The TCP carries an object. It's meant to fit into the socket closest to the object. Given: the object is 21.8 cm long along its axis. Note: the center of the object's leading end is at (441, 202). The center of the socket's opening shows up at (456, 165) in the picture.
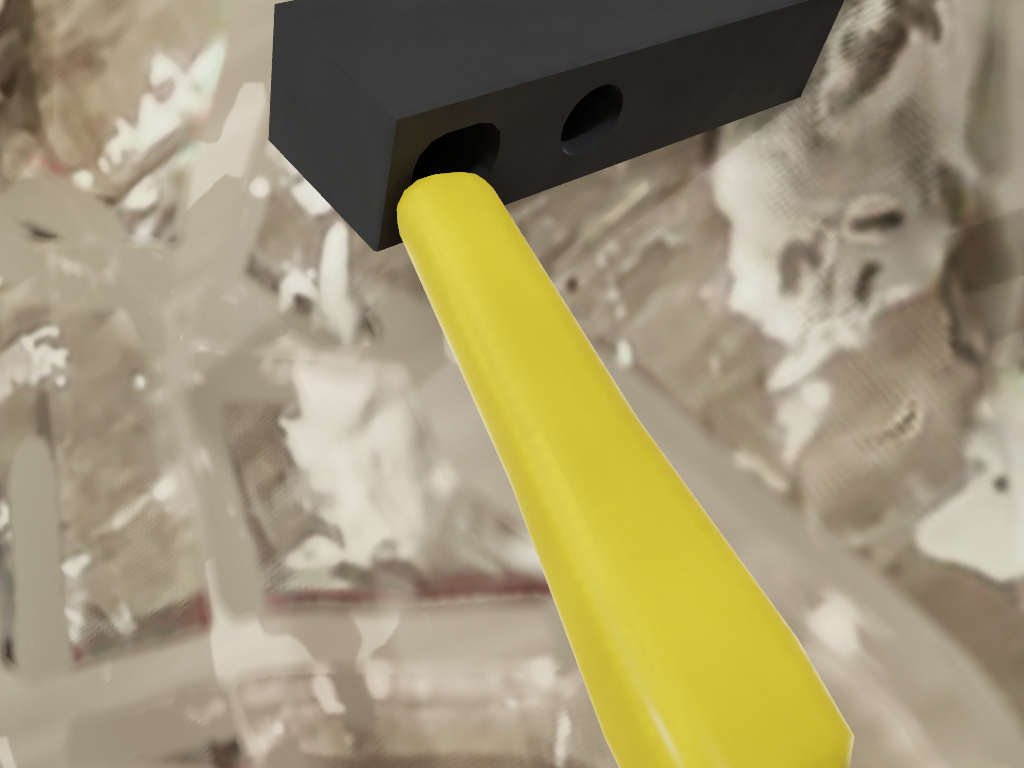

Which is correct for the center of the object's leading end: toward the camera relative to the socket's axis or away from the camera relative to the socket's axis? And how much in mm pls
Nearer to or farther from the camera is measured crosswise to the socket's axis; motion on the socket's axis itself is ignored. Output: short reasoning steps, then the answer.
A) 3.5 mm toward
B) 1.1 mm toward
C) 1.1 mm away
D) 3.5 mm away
Leading end at (441, 202), socket at (456, 165)
Gap along the axis ≈ 3.3 mm
Pushed straight in, it lands at (428, 189)
Its miss has a component of 4.2 px toward the camera
Scale that way ≈ 3.93 px/mm
Offset = 4.2 / 3.93 = 1.1 mm
So: B

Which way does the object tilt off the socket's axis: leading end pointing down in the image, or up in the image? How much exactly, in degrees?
up, 13°

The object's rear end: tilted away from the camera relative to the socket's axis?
no

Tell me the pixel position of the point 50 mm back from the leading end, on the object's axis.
(578, 464)

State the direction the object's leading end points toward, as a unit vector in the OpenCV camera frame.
[-0.37, -0.74, 0.57]
